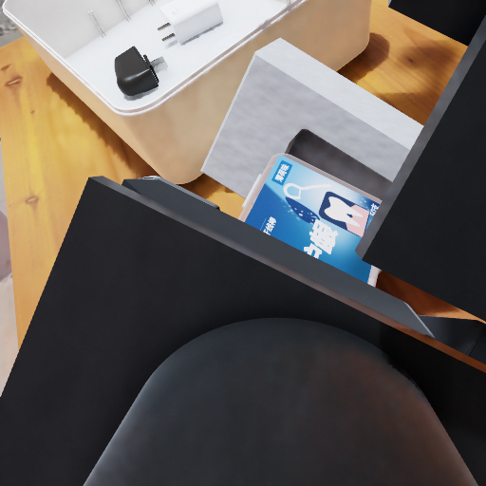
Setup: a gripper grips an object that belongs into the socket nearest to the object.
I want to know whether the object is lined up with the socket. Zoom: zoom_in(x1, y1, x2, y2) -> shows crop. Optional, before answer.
zoom_in(220, 50, 470, 300)
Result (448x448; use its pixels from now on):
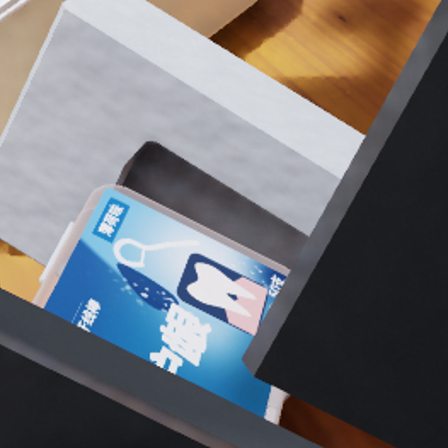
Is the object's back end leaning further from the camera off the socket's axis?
yes
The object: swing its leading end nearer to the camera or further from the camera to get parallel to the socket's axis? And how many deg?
15° further
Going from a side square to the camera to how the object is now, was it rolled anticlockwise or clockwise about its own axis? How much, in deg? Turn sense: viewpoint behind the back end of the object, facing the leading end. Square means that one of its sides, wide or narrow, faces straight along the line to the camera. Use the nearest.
10° clockwise
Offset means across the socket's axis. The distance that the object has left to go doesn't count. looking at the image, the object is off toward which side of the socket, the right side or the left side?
the left side
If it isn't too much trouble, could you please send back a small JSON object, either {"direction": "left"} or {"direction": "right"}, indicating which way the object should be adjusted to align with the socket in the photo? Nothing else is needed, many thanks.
{"direction": "right"}
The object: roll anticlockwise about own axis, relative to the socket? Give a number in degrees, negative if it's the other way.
+3
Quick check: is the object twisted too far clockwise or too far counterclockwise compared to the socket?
counterclockwise
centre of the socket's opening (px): [210, 243]
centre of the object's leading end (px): [182, 261]
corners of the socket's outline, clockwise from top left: [143, 134], [346, 259], [272, 344], [87, 229]
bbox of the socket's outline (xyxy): [87, 134, 346, 344]
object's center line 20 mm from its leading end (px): [162, 312]
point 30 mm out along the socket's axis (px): [190, 293]
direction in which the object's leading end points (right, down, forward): [0.34, -0.71, 0.62]
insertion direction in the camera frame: [0.33, -0.51, 0.79]
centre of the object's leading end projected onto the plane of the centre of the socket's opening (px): [192, 237]
